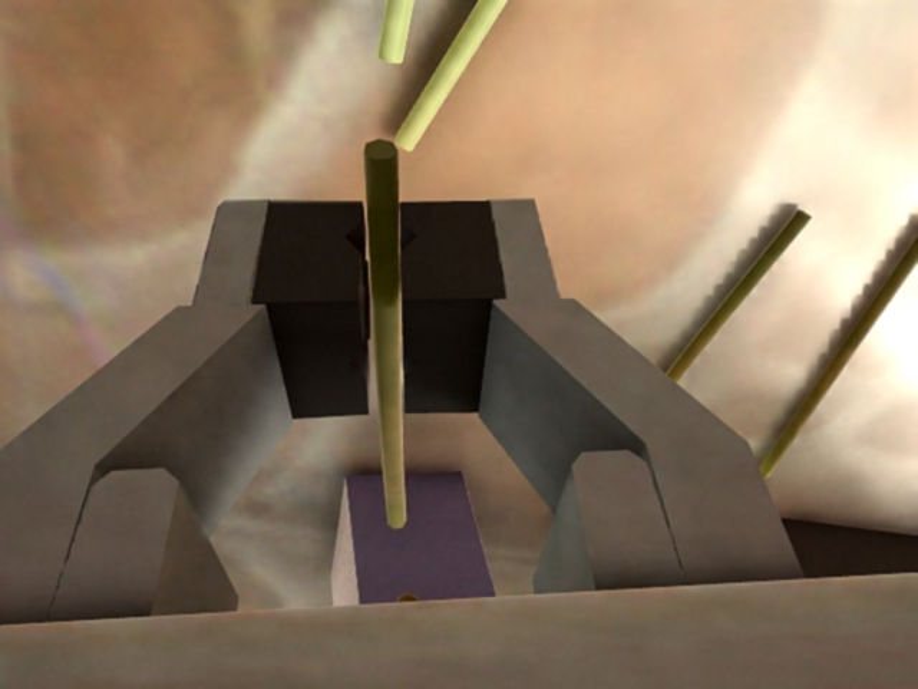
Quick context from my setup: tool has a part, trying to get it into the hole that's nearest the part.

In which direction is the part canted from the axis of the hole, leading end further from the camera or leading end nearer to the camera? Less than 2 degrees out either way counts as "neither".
Further
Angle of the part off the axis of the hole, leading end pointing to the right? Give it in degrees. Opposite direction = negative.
5.9
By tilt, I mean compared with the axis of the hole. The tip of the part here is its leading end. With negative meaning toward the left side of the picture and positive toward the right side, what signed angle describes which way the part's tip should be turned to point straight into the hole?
-5.9°
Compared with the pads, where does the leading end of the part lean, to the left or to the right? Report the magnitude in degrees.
0.0 degrees
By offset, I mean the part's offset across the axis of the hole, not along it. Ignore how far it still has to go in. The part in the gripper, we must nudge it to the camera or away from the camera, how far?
Away from the camera, 2.3 mm.
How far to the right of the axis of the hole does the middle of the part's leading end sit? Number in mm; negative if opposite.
-7.0
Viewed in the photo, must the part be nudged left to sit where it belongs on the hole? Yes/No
No
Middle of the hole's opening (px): [408, 603]
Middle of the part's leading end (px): [396, 520]
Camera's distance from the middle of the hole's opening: 16.9 cm
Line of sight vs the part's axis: 24.0 degrees
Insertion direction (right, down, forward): [-0.20, 0.77, 0.61]
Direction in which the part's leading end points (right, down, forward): [-0.05, 0.62, 0.78]
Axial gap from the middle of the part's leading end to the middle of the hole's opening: 32.5 mm
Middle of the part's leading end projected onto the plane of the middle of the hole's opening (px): [377, 605]
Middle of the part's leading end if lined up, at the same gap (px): [432, 519]
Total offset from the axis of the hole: 7.3 mm
